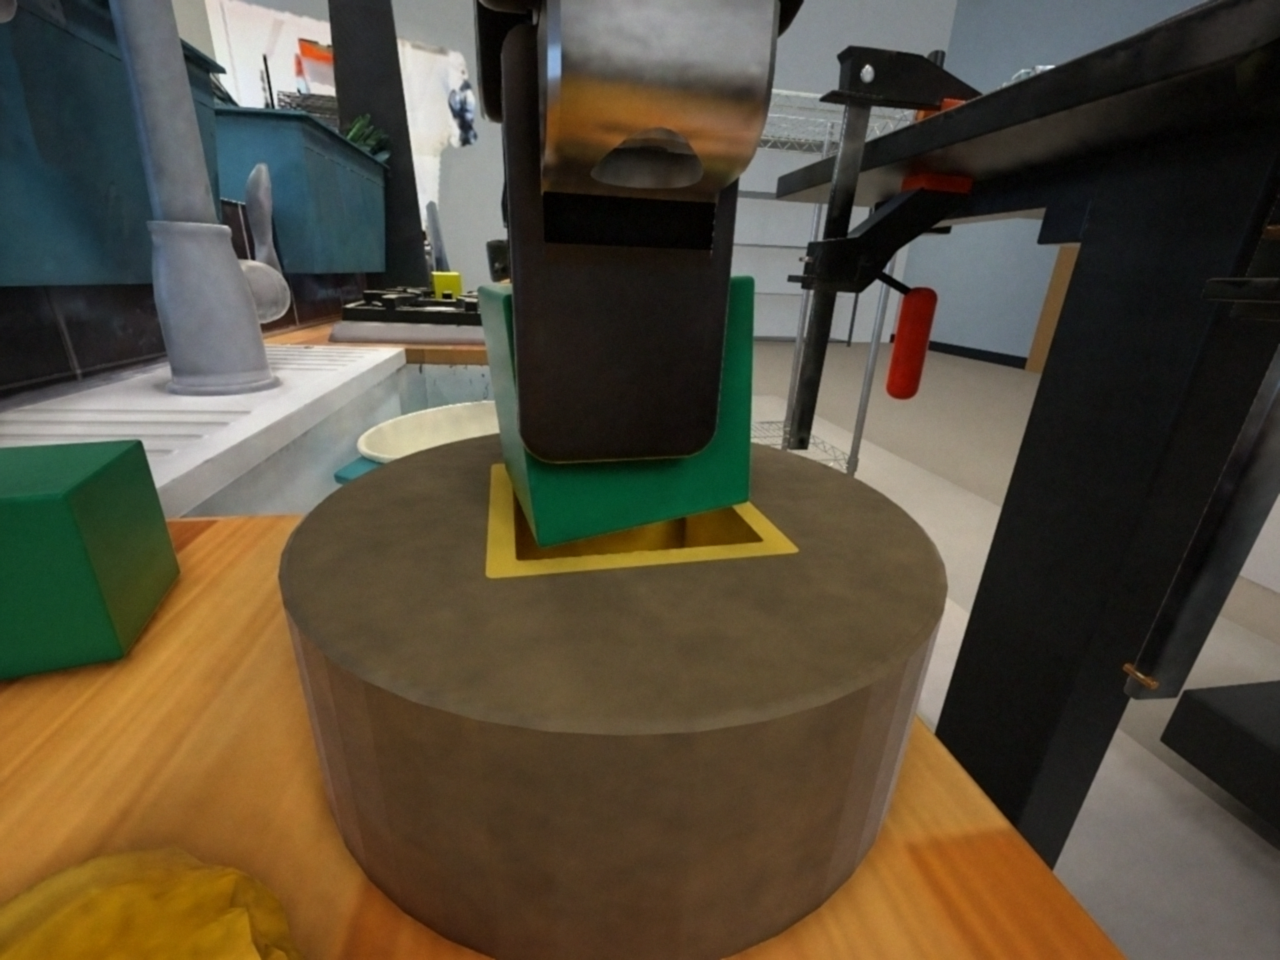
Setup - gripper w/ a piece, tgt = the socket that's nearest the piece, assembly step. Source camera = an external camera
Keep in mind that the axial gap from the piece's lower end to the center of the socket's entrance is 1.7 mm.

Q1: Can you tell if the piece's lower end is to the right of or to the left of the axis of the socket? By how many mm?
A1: 0.9 mm left

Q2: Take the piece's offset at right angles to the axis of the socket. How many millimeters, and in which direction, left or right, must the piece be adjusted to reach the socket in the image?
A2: 0.9 mm, right

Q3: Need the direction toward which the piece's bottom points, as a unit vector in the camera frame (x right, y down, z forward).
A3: [0.05, 0.92, 0.38]

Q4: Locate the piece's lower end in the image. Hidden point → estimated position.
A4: (616, 486)

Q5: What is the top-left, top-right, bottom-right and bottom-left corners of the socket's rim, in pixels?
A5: (511, 469), (689, 462), (765, 541), (515, 561)

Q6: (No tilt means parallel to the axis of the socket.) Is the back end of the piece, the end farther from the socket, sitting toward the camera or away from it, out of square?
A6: Toward the camera

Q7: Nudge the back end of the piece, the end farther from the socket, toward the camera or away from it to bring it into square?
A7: Away from it

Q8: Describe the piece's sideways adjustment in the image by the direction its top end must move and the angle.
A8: Right, 5.4°

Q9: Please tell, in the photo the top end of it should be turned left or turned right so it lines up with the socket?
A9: right

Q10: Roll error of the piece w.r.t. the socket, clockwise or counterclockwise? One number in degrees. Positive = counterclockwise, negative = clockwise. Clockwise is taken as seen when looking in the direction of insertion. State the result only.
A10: 7.4

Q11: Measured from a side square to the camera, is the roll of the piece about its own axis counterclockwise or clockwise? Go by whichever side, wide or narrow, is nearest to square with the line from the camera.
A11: counterclockwise

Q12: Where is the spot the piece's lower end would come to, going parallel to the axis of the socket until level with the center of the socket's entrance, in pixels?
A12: (615, 496)

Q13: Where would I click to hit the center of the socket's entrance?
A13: (621, 501)

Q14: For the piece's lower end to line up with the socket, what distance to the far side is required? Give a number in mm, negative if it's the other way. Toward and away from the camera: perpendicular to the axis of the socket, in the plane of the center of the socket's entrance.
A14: -1.6

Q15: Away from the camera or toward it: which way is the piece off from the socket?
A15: away
